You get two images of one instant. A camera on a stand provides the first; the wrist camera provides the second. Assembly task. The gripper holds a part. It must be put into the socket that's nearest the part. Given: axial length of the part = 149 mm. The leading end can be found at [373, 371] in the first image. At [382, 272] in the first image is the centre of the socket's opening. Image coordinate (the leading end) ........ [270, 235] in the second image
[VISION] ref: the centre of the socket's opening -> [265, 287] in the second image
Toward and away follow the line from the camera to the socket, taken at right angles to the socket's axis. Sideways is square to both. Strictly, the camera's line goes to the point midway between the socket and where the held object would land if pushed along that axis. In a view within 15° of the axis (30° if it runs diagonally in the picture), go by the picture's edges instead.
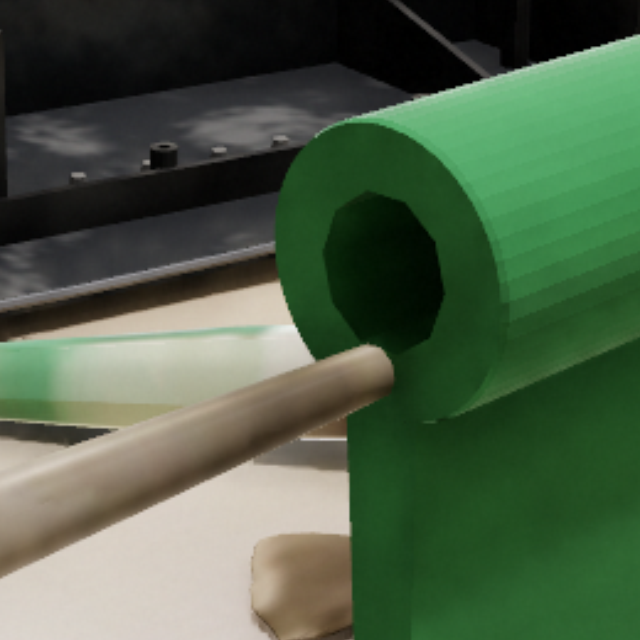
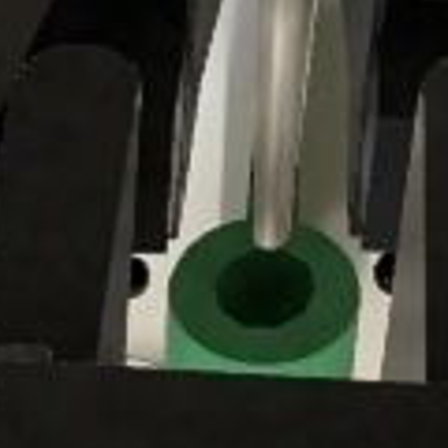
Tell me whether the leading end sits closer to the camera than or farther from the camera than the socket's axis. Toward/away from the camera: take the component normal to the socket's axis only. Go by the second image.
farther
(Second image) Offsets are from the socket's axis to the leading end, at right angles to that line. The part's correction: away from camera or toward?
Toward the camera.
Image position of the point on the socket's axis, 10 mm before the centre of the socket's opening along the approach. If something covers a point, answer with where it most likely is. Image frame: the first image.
[280, 309]
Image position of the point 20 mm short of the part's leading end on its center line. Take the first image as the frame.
[163, 457]
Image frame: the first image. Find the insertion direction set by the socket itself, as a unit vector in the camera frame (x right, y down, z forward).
[0.74, -0.17, 0.65]
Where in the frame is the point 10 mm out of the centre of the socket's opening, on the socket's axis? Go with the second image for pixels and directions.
[270, 223]
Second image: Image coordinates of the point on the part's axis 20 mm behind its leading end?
[279, 105]
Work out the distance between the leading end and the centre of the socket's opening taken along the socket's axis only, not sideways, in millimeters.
0.5
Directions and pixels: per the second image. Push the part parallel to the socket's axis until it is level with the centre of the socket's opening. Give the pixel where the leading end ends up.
[270, 239]
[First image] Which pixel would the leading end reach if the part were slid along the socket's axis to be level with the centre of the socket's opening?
[378, 369]
